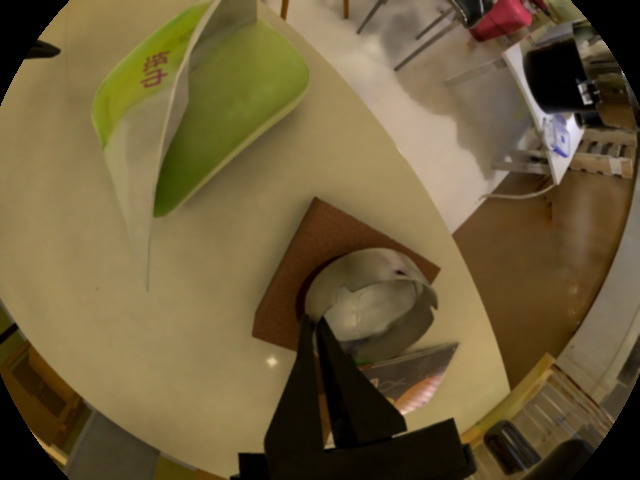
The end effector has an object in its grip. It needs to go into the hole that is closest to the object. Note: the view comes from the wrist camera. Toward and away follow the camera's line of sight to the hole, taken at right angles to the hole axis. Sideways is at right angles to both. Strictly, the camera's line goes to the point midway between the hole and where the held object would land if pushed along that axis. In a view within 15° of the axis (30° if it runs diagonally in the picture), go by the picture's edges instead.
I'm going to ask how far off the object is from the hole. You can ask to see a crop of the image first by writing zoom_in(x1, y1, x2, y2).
zoom_in(220, 140, 470, 390)
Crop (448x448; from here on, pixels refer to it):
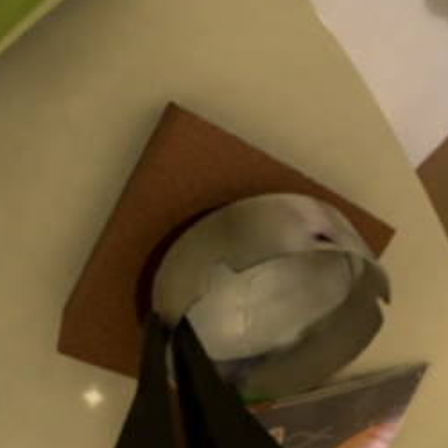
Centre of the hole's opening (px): (235, 296)
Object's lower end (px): (258, 282)
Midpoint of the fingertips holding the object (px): (164, 318)
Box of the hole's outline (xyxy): [134, 202, 325, 372]
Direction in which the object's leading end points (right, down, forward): [-0.15, -0.49, 0.86]
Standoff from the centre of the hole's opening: 10 mm
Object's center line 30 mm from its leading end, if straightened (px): (286, 326)
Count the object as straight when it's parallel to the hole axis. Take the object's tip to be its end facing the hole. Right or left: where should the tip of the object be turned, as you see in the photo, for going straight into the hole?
left
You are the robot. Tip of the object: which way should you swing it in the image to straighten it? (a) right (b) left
b
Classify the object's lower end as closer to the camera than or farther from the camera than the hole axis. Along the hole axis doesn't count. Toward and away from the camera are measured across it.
Closer
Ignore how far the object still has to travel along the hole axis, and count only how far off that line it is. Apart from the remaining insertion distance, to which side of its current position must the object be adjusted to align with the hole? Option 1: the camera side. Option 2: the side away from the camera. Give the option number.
2
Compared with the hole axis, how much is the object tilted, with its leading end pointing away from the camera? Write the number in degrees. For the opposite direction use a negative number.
-12
